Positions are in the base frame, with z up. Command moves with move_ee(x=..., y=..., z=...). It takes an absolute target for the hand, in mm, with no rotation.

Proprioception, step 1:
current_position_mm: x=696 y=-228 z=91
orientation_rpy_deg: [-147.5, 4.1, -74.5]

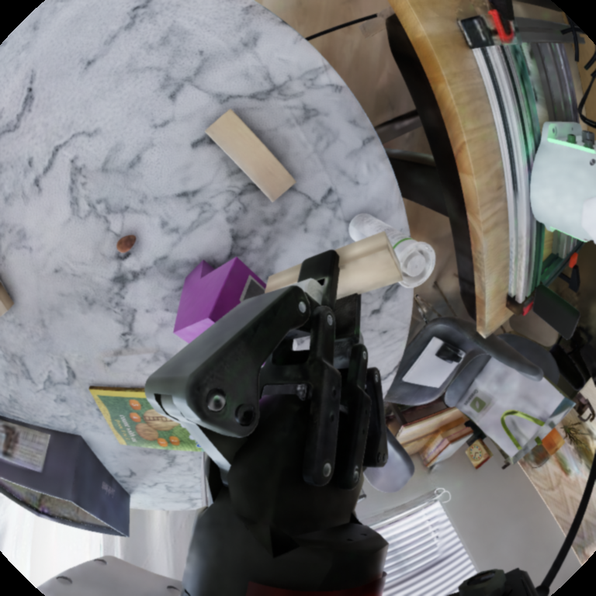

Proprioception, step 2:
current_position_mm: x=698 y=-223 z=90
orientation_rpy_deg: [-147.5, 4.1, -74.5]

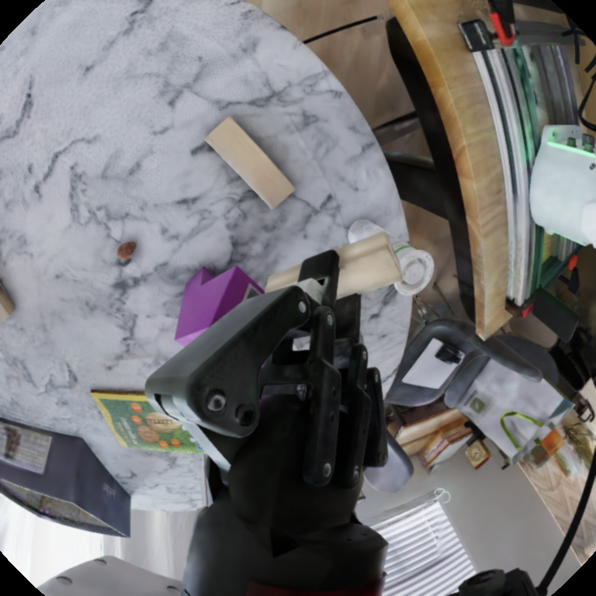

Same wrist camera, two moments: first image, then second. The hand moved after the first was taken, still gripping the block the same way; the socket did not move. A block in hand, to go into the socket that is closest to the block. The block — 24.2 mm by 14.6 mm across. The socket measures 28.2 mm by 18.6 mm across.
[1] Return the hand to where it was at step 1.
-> move_ee(x=696, y=-228, z=91)
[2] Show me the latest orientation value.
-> [-147.5, 4.1, -74.5]
